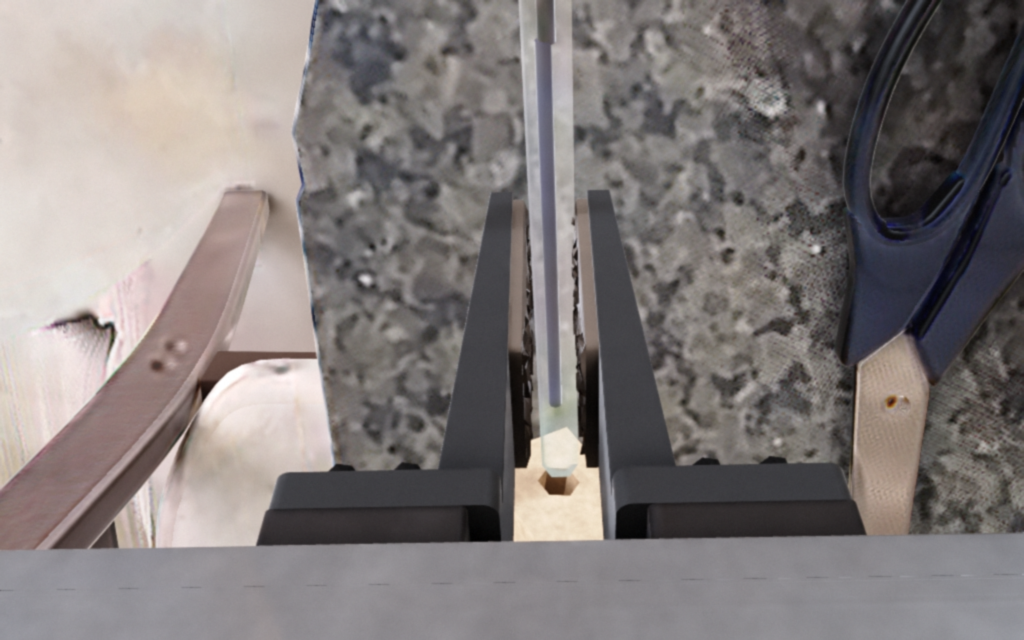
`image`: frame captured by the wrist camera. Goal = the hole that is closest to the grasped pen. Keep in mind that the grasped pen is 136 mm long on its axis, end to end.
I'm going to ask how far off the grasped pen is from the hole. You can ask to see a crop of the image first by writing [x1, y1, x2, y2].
[470, 380, 640, 550]
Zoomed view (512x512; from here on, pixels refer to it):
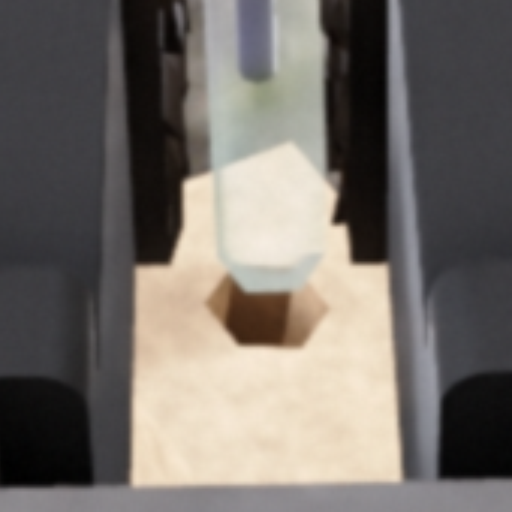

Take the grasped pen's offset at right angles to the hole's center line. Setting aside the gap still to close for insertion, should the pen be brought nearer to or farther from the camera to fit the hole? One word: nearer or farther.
nearer

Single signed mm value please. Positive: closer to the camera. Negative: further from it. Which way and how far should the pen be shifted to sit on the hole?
1

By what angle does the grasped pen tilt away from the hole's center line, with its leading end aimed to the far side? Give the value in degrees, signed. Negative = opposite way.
5

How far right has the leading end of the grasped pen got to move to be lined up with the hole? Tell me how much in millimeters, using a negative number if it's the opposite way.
0

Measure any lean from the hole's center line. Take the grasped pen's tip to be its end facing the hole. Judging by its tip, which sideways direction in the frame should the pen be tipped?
Left

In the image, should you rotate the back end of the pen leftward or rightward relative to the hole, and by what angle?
Rightward, 7°
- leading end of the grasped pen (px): (271, 256)
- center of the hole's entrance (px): (267, 305)
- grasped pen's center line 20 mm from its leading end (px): (264, 70)
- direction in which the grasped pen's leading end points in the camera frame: [0.05, 0.74, 0.67]
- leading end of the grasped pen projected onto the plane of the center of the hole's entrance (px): (266, 290)
